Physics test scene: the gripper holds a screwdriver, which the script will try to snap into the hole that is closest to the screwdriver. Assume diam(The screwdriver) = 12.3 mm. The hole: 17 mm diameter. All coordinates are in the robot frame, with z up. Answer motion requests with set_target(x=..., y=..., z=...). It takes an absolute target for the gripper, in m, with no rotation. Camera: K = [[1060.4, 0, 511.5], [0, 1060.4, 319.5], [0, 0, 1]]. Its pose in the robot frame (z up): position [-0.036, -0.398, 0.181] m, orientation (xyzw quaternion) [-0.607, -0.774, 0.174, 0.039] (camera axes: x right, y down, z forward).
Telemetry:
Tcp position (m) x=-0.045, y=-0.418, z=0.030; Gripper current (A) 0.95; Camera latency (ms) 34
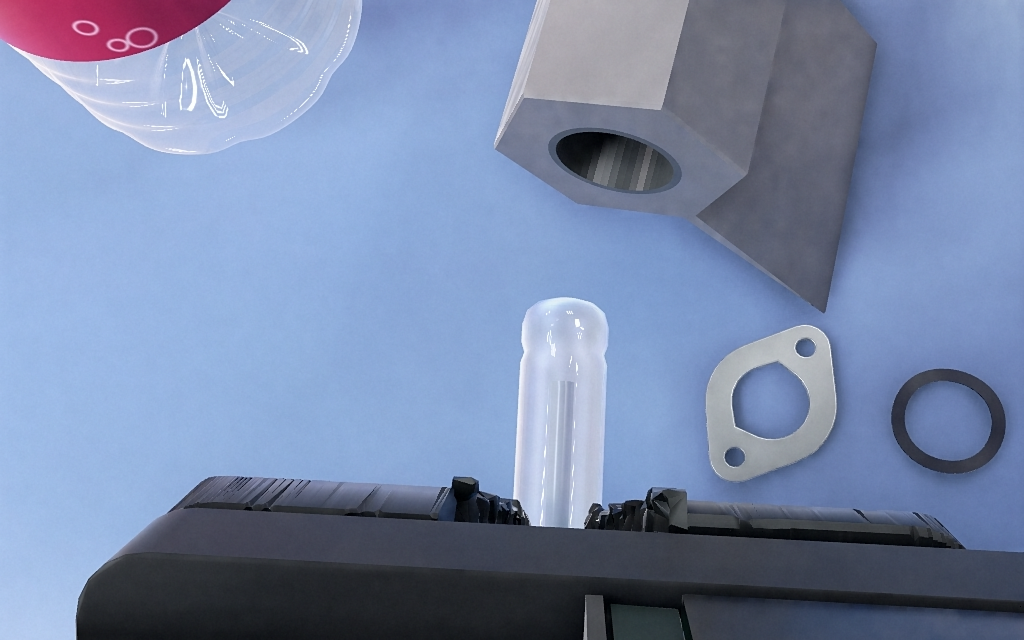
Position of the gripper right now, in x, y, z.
x=-0.045, y=-0.418, z=0.030
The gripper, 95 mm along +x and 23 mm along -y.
set_target(x=0.050, y=-0.441, z=0.030)
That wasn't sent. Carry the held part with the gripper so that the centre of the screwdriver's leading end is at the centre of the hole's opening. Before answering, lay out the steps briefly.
Now at x=-0.045, y=-0.418, z=0.030
Move by x=-0.019, y=0.003, z=0.007
x: -0.045 - 0.019 = -0.064
y: -0.418 + 0.003 = -0.415
z: 0.030 + 0.007 = 0.037
Final answer: set_target(x=-0.064, y=-0.415, z=0.037)
